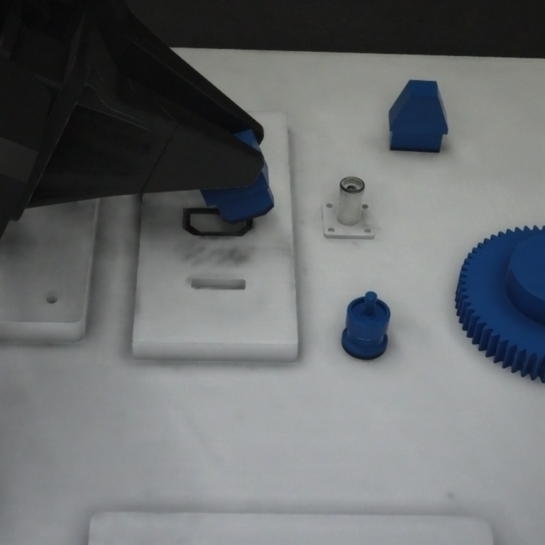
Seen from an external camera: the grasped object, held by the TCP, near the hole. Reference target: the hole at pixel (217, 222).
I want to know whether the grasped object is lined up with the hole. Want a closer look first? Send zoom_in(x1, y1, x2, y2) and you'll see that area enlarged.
zoom_in(140, 100, 320, 280)
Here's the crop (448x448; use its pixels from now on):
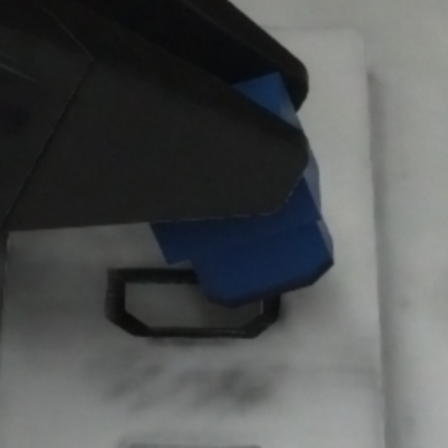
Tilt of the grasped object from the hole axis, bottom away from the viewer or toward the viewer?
toward
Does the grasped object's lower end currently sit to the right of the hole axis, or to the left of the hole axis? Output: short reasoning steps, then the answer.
Bottom at (271, 277), hole at (193, 304)
Gap along the axis ≈ 7.9 mm
Pushed straight in, it lands at (268, 322)
Its miss has a component of 75.5 px to the right
Scale that way ≈ 7.5 px/mm
Offset = 75.5 / 7.5 = 10.1 mm
Final answer: right
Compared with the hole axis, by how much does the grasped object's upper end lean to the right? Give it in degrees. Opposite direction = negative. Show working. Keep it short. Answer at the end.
Bottom at (271, 277)
10 mm back along its center line: (245, 219)
If it were straight, that would be at (273, 220)
The difference has a component of 28.5 px to the left
At about 7.73 px/mm, that's 28.5 / 7.73 = 3.7 mm
Its upper end leans asin(3.7 / 10) = 22° that way, so its bottom points to the right
Final answer: -22
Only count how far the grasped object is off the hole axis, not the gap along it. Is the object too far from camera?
No
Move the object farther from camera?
Yes
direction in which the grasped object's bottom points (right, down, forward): [0.32, 0.73, 0.60]
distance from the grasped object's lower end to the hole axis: 10.5 mm
